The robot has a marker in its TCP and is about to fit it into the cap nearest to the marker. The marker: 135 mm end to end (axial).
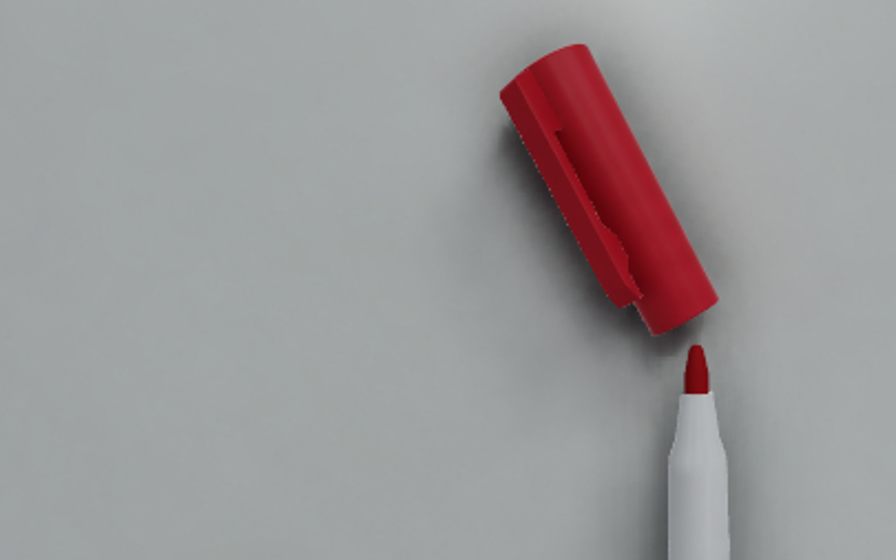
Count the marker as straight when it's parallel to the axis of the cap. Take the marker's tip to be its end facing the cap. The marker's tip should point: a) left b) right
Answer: a
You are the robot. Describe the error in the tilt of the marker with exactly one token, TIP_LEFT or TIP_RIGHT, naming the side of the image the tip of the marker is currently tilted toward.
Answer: TIP_RIGHT
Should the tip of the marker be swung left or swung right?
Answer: It should be swung left.
